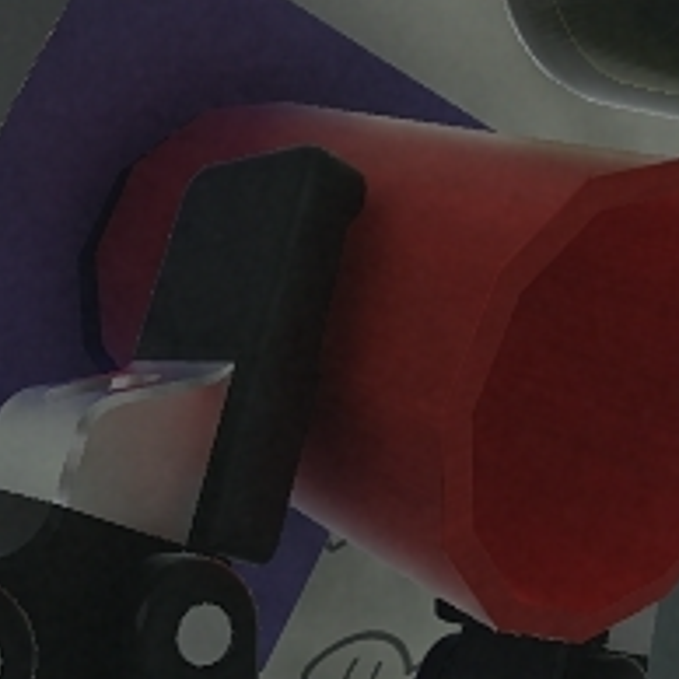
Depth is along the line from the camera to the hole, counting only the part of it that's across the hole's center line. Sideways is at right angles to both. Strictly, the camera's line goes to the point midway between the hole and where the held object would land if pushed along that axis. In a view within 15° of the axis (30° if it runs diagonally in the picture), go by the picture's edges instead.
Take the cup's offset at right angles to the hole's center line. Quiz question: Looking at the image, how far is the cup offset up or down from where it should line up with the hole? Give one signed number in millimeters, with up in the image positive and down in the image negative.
+1.8 mm

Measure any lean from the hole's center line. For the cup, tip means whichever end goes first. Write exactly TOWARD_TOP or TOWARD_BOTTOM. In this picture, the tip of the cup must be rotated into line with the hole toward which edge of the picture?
TOWARD_TOP

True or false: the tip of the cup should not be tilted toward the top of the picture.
False

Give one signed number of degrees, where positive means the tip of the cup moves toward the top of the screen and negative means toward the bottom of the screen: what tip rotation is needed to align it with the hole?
4
